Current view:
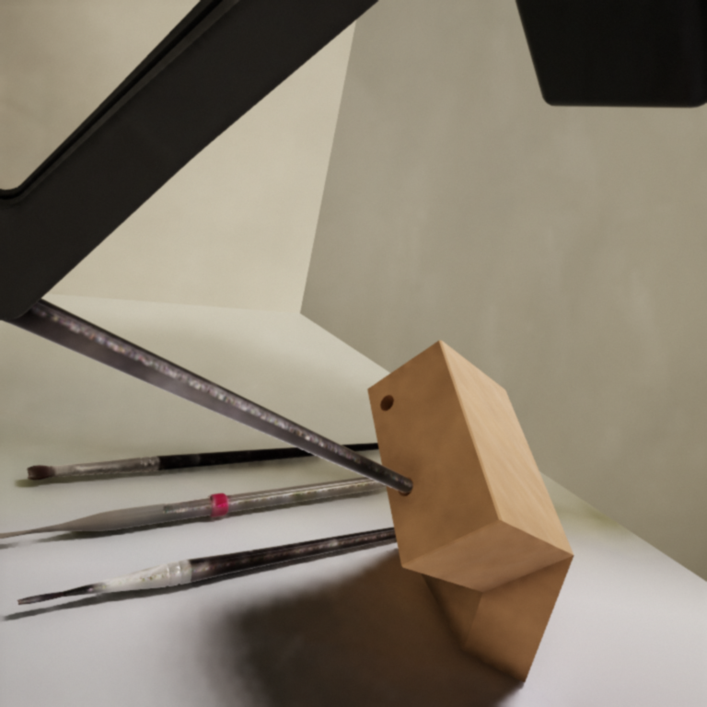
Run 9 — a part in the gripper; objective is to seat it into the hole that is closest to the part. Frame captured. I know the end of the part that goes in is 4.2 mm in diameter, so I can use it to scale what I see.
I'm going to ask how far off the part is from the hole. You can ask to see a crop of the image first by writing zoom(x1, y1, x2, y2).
zoom(360, 400, 510, 550)
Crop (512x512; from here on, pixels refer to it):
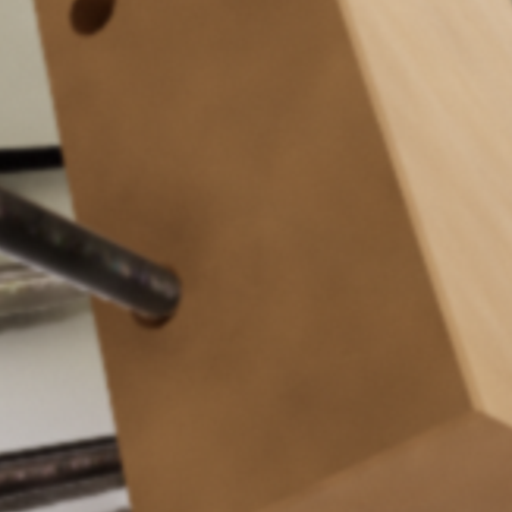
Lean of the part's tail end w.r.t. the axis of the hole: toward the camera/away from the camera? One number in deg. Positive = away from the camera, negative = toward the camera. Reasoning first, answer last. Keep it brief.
If it were straight, the part would be seen about 41° from end-on
It's seen about 40° from end-on
Its tail end leans 41 - 40 = 1° toward the camera, so its leading end points away from the camera
Answer: -1
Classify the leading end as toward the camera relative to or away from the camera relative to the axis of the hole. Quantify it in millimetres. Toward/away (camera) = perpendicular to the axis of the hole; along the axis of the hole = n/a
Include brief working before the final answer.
Leading end at [170, 298], hole at [155, 296]
Gap along the axis ≈ 6.0 mm
Pushed straight in, it lands at [219, 320]
Its miss has a component of 68.8 px toward the camera
Scale that way ≈ 10.16 px/mm
Offset = 68.8 / 10.16 = 6.8 mm
Answer: Toward, 6.8 mm
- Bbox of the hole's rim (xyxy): [129, 263, 181, 329]
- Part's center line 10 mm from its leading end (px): [85, 258]
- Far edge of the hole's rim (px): [132, 285]
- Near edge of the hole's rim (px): [178, 307]
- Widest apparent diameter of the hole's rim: 67 px
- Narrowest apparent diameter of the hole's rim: 50 px
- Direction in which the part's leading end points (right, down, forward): [0.66, 0.43, 0.62]
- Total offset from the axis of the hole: 6.8 mm
